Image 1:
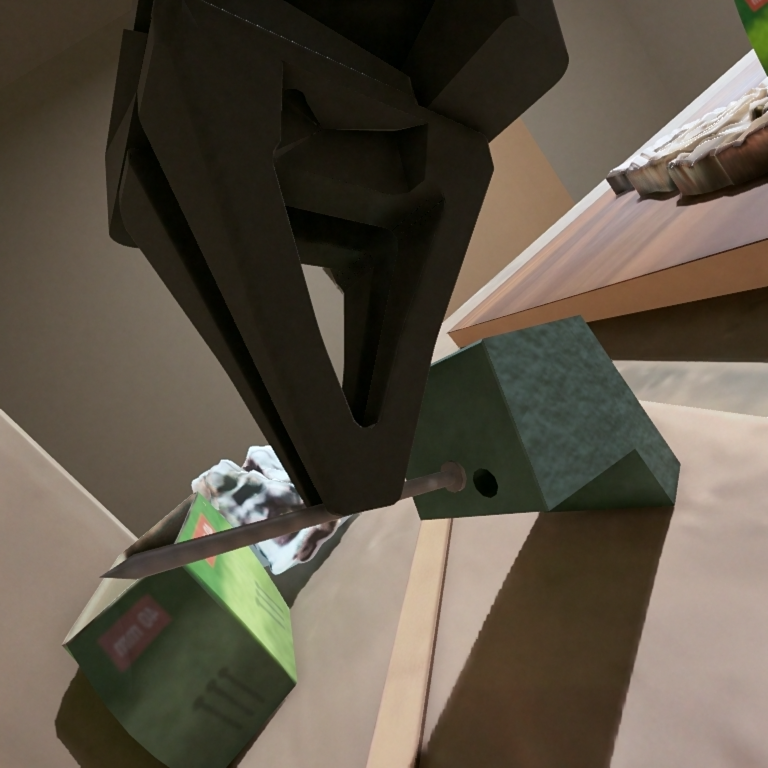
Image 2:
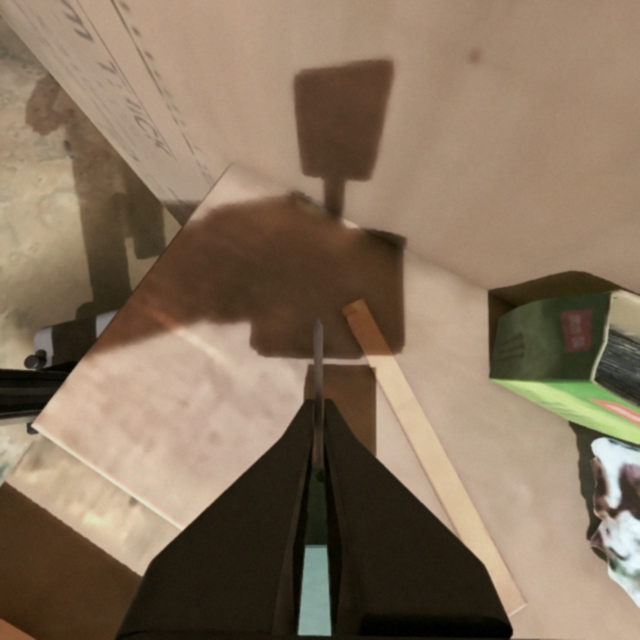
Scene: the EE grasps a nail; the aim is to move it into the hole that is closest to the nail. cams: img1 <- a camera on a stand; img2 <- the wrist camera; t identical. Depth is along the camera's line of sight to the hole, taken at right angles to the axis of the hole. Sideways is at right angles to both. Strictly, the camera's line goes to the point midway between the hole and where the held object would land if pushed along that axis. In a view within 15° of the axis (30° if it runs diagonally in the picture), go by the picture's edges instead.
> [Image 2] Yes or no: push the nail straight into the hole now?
No. Swing the nail's back end 8.2° further from the camera, pivoting on its leading end. Shift the nail 2.7 mm to the right and 5.7 mm further from the camera. Then push it straight in.
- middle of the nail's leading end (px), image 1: [454, 475]
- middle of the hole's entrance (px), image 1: [485, 483]
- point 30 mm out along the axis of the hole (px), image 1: [394, 533]
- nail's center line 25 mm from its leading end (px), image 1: [365, 501]
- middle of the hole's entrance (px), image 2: [323, 476]
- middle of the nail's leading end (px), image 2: [318, 463]
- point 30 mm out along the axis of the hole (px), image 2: [325, 418]
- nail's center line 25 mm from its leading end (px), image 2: [318, 417]
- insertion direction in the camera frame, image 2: [-0.02, 0.98, 0.22]
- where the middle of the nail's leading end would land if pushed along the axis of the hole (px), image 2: [317, 486]
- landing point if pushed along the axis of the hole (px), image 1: [486, 459]

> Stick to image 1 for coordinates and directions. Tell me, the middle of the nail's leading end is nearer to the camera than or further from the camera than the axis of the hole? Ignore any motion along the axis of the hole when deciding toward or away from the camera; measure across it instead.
nearer

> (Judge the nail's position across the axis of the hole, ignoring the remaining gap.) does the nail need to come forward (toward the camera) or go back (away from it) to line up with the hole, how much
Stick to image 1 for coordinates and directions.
back, 4.2 mm
